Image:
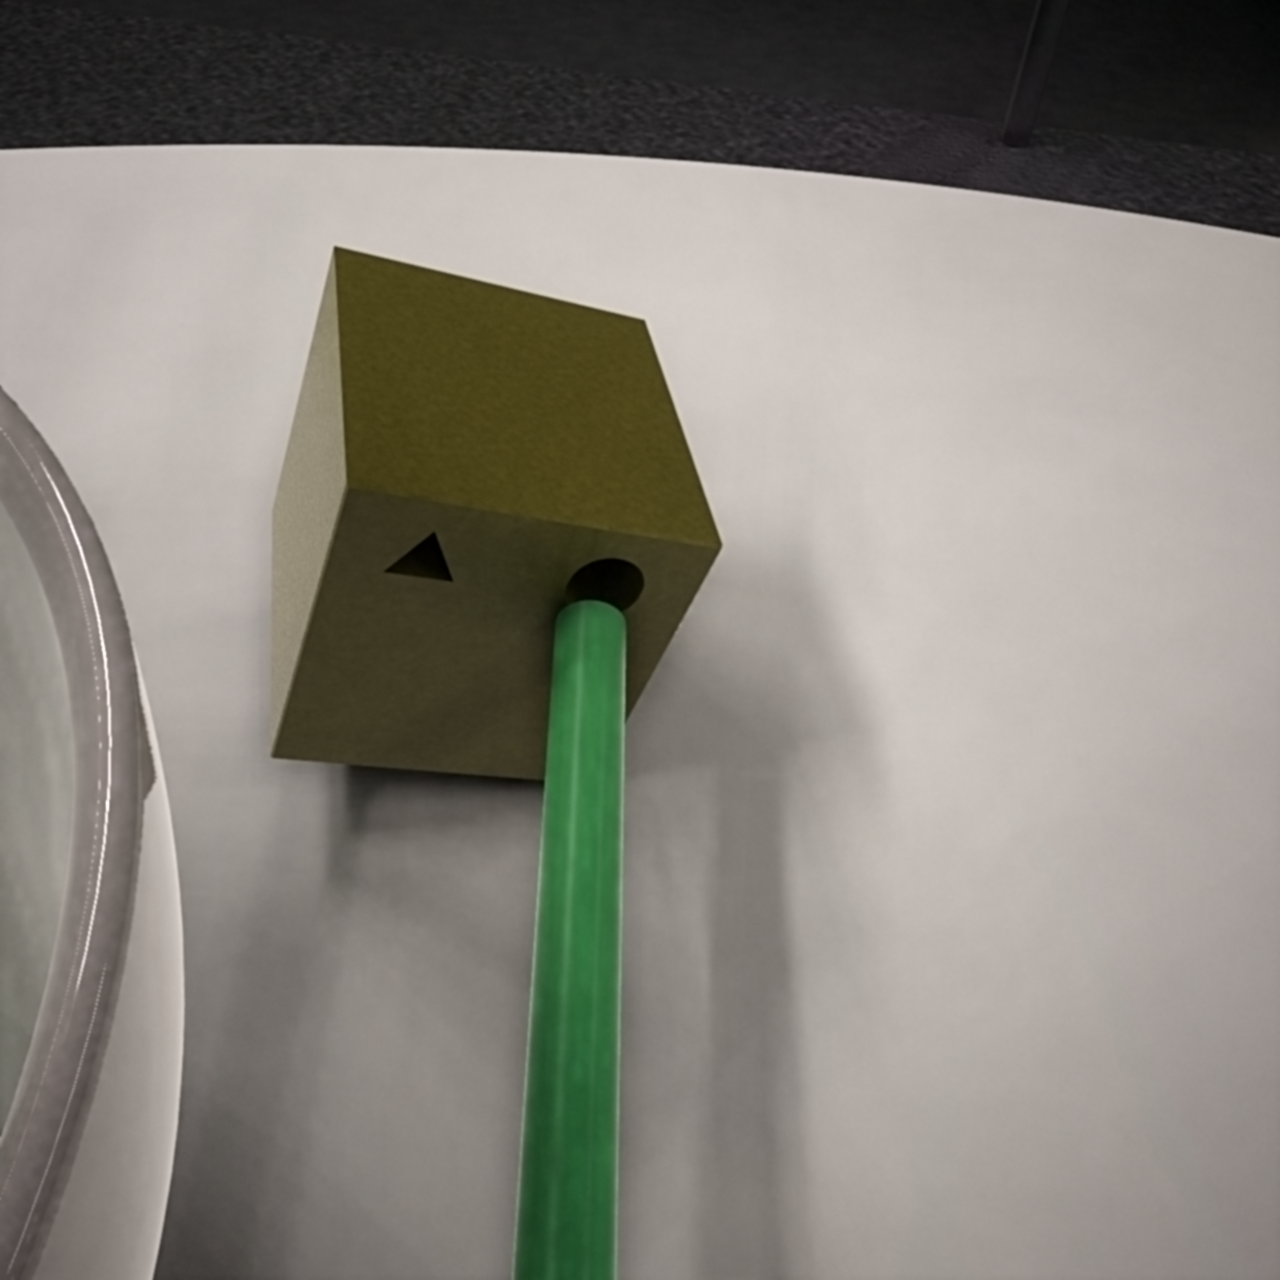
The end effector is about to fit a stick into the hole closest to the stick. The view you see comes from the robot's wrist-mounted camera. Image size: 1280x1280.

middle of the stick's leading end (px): (590,624)
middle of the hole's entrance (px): (604,588)
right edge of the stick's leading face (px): (625,621)
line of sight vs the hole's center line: 46°
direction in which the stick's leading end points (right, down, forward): [0.01, -0.74, 0.68]
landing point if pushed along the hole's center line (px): (589,618)

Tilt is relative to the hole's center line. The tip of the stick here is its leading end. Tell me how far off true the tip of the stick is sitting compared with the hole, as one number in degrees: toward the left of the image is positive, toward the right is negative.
-11°

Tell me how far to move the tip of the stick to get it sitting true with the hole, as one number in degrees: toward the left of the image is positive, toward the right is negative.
11°

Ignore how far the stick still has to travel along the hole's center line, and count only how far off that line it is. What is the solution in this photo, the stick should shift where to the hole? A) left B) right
B

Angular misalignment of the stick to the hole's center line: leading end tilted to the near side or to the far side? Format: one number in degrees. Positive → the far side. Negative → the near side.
2

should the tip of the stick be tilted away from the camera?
no

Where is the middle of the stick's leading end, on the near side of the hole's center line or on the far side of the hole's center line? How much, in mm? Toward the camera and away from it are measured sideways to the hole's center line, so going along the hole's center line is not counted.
far side, 4.3 mm

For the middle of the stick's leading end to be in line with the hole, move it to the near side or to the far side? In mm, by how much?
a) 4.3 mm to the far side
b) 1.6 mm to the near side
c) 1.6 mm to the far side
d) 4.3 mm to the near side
d
